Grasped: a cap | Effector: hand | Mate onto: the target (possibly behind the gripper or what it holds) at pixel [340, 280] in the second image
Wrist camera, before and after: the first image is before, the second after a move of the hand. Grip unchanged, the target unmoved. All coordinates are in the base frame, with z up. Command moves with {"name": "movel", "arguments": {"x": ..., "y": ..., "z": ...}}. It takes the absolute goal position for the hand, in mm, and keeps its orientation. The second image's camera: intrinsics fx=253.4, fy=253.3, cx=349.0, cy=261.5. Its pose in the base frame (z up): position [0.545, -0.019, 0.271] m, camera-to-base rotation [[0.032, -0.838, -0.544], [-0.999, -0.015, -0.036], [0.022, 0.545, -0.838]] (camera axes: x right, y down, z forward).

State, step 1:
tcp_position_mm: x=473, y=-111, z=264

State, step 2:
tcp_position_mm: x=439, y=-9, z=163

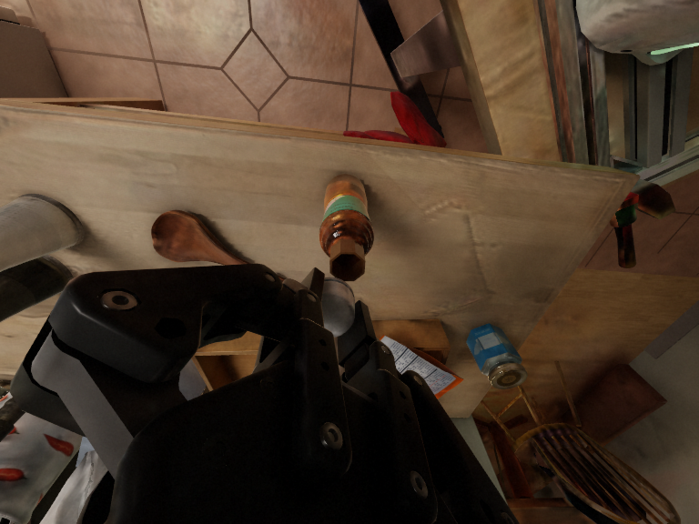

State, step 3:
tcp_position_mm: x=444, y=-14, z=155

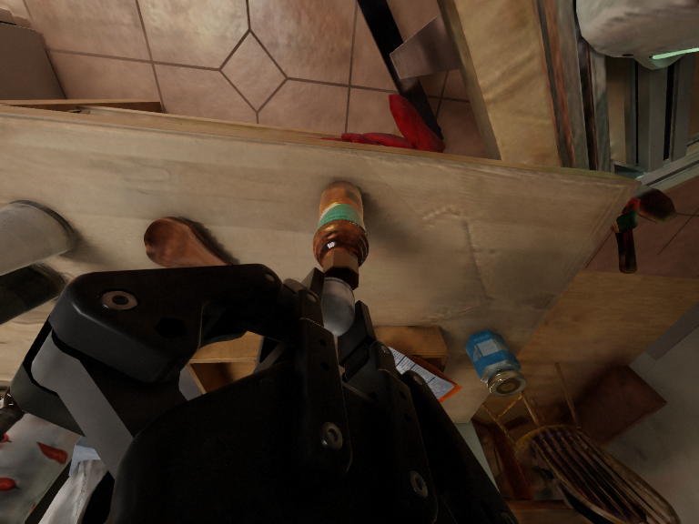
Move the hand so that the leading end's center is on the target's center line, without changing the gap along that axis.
{"name": "movel", "arguments": {"x": 451, "y": -20, "z": 155}}
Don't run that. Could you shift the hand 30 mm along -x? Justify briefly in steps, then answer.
Now at x=444, y=-14, z=155
Move by x=-30, y=0, z=0
x: 444 - 30 = 414
y: -14 + 0 = -14
z: 155 + 0 = 155
Final answer: {"name": "movel", "arguments": {"x": 414, "y": -14, "z": 155}}
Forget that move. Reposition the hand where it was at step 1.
{"name": "movel", "arguments": {"x": 473, "y": -111, "z": 264}}
